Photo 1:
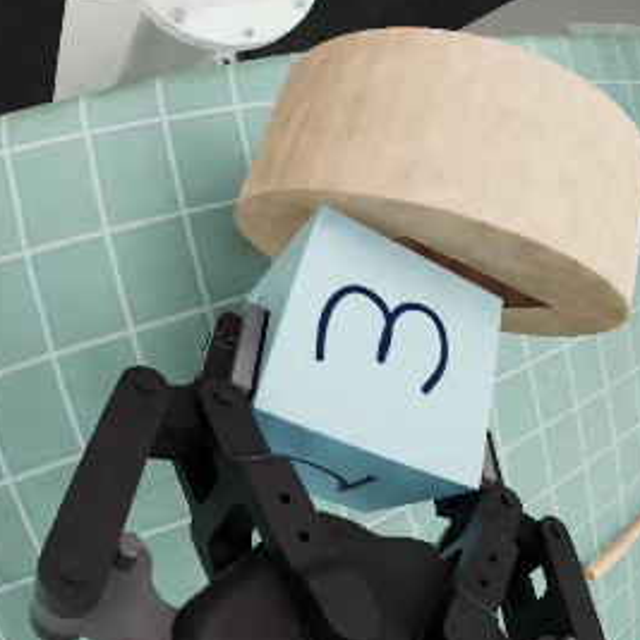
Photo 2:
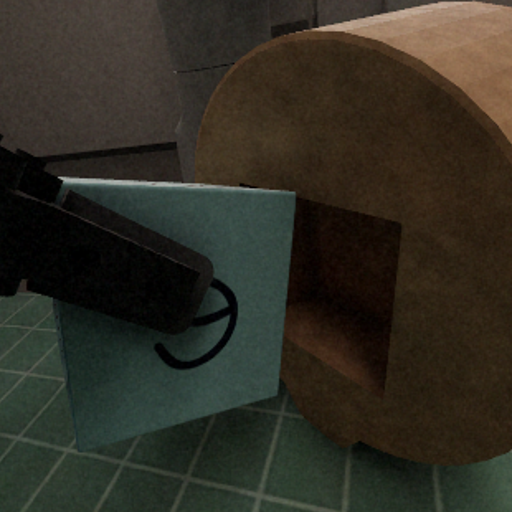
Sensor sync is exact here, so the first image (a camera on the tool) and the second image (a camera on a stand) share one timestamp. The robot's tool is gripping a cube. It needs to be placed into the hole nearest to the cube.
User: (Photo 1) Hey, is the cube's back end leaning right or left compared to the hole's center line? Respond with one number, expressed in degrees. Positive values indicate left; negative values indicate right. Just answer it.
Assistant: -2
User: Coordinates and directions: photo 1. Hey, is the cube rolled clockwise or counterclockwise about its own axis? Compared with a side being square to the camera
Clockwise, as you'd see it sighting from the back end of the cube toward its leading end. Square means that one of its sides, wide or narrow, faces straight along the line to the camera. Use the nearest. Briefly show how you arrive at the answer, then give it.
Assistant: Across its leading end, its midline runs from (279, 254) to (444, 334)
Square to the camera, that would run from (273, 272) to (458, 320)
So it's rolled about 21° clockwise
Answer: Clockwise
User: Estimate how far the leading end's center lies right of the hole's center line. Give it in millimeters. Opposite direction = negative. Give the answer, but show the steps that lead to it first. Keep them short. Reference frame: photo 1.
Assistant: Leading end at (365, 296), hole at (426, 280)
Gap along the axis ≈ 15.4 mm
Pushed straight in, it lands at (377, 256)
Its miss has a component of 53.8 px left
Scale that way ≈ 2.68 px/mm
Offset = 53.8 / 2.68 = 20.1 mm
Answer: -20.1
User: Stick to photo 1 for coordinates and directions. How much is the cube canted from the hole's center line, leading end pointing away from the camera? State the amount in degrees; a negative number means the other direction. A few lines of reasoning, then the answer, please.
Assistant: If it were straight, the cube would be seen about 79° from end-on
It's seen about 58° from end-on
Its back end leans 79 - 58 = 21° toward the camera, so its leading end points away from the camera
Answer: 21
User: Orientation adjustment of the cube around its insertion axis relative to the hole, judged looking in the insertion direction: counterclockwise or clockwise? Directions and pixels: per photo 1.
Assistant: clockwise
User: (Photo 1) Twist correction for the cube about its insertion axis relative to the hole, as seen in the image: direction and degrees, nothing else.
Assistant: clockwise 8°
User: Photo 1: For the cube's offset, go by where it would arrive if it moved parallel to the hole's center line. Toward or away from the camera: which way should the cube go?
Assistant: Away from the camera
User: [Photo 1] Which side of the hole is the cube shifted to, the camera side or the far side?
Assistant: The camera side, 15.3 mm.
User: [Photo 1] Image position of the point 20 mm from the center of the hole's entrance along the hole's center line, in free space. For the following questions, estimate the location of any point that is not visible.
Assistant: (413, 329)
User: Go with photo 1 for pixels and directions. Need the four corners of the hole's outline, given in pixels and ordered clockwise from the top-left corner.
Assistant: (310, 256), (405, 236), (553, 307), (440, 310)
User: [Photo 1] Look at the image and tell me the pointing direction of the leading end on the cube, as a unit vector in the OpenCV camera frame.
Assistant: [0.18, -0.82, 0.55]
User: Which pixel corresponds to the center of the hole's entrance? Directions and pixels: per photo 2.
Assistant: (309, 289)
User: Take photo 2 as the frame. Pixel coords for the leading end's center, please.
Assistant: (237, 278)
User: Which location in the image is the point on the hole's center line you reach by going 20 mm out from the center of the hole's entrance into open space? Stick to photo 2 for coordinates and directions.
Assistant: (270, 314)
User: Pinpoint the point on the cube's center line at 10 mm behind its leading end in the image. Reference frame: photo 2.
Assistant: (214, 281)
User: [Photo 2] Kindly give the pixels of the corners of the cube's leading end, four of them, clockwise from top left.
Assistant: (204, 184), (298, 192), (278, 396), (202, 328)
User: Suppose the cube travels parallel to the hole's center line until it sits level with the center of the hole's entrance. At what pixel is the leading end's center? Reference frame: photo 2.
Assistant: (266, 262)
